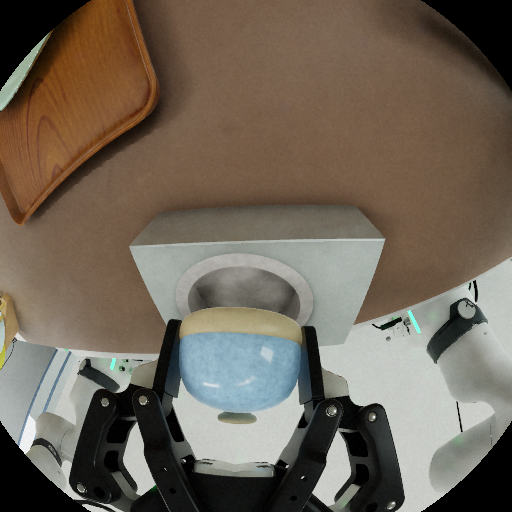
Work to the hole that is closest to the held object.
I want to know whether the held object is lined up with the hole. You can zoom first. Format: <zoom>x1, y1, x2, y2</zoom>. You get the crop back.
<zoom>120, 230, 350, 460</zoom>
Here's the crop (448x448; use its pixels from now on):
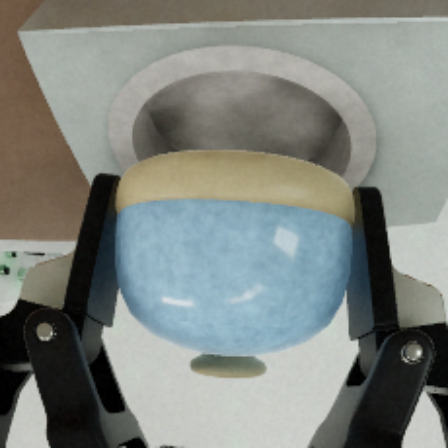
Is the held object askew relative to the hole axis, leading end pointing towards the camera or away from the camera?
towards
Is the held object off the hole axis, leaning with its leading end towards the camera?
yes
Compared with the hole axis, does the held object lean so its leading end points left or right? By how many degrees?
2 deg left
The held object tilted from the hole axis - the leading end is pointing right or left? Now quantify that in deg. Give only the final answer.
2 deg left
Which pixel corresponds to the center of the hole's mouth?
(240, 157)
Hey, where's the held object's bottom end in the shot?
(236, 191)
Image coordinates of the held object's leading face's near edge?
(241, 147)
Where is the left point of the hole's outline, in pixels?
(132, 145)
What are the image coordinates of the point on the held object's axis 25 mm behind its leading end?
(231, 279)
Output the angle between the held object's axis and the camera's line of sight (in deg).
72
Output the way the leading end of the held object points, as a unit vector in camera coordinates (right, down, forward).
[0.02, -0.79, 0.61]
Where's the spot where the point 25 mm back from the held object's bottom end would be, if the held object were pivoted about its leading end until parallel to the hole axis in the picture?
(229, 272)
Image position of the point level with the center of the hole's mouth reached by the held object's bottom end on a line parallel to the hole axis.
(239, 158)
